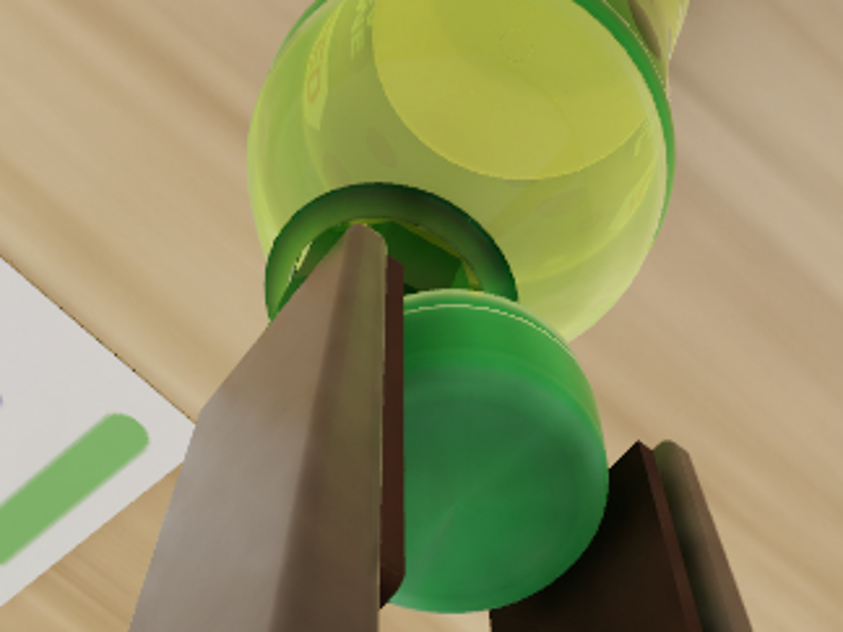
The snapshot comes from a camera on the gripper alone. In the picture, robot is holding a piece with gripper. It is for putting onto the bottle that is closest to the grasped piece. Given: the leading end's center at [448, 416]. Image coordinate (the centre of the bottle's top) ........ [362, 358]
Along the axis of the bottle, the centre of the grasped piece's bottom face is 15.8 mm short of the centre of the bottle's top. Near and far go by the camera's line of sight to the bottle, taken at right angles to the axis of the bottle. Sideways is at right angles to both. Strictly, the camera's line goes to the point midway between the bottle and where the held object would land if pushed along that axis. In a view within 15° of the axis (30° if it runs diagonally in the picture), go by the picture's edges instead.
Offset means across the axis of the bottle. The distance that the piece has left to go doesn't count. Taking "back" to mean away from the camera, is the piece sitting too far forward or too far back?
too far forward
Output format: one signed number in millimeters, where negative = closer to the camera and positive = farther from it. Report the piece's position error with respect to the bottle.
-7.9
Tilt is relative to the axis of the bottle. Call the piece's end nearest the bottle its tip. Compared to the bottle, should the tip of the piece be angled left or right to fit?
Right.
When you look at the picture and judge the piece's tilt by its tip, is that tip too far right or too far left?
The tip is too far left.
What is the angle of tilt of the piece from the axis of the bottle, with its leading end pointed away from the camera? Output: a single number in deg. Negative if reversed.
5
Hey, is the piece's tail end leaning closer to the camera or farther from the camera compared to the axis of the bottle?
Closer
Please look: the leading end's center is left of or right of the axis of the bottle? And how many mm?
Right, 11.0 mm
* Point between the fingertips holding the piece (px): [448, 437]
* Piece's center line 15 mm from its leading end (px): [455, 501]
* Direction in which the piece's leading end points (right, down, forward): [-0.06, -0.53, 0.85]
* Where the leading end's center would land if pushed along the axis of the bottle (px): [475, 341]
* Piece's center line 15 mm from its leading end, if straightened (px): [419, 501]
